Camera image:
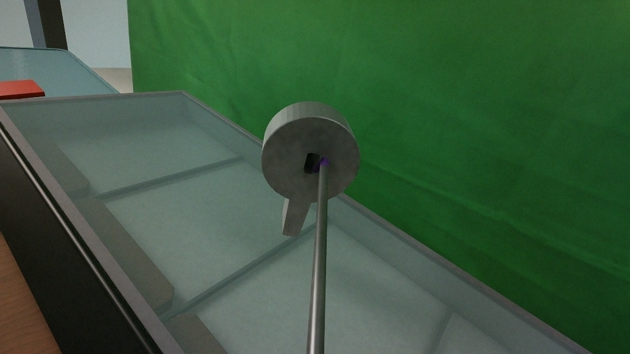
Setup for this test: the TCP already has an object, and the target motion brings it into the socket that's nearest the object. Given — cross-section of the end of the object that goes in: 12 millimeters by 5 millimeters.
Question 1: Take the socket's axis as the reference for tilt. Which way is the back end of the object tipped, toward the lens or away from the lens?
Toward the lens

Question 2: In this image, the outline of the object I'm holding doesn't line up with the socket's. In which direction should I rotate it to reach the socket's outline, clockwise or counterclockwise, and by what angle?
Counterclockwise, 29°.

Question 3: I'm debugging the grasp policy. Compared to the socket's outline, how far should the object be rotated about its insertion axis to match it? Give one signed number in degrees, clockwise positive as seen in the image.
-29°

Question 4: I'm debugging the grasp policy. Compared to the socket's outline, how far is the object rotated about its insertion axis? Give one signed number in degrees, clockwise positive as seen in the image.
29°

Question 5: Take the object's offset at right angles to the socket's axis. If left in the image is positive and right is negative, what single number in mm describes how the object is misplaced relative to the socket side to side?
-5.7 mm

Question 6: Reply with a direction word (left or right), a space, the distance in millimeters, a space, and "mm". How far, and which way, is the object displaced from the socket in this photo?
right 5.7 mm

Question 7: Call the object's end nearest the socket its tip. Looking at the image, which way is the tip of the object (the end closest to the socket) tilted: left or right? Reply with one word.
right

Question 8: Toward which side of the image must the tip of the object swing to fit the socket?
Left

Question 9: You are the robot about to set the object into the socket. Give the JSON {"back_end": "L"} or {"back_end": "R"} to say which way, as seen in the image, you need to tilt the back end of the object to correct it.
{"back_end": "R"}
